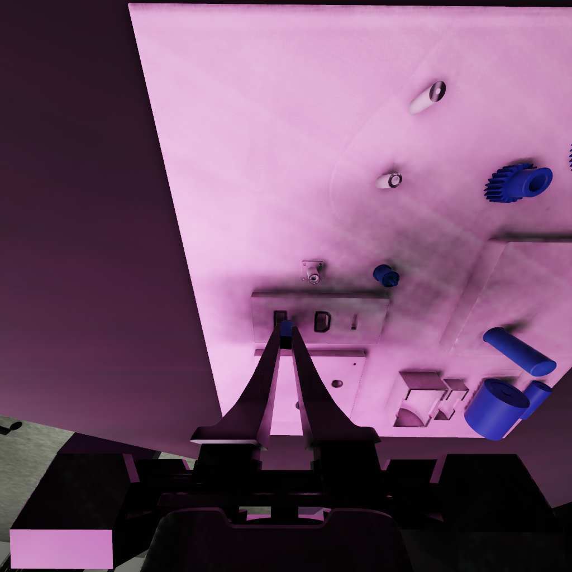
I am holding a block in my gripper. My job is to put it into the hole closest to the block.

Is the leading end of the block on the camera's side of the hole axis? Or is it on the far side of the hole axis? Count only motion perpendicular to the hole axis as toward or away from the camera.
Far side
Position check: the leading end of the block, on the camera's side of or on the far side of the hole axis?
Far side
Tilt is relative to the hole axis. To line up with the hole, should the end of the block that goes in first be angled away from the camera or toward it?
toward
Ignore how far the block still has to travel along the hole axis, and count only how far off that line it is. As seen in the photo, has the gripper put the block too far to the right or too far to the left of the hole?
It has put it too far to the right.
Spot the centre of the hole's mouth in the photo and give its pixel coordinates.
(280, 321)
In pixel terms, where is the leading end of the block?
(286, 330)
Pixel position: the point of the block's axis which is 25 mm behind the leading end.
(285, 341)
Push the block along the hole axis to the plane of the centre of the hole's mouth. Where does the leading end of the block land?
(286, 325)
